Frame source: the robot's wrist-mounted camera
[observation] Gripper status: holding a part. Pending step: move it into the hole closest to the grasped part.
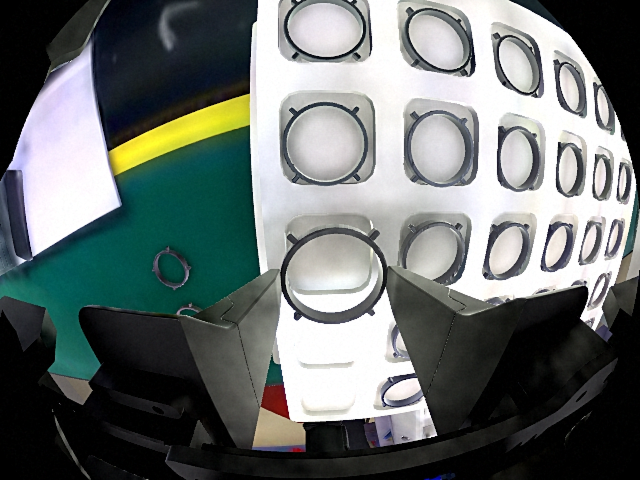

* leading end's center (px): (333, 273)
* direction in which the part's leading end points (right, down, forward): [-0.05, -0.31, 0.95]
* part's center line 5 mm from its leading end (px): (334, 278)
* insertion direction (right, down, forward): [-0.04, -0.32, 0.95]
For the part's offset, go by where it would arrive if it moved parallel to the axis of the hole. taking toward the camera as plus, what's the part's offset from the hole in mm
+7.7 mm
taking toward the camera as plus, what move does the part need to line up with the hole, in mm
-7.7 mm
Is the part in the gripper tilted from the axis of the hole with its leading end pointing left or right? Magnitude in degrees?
0°
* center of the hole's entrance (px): (329, 256)
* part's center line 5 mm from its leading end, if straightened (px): (334, 278)
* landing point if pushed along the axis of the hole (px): (327, 244)
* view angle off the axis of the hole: 23°
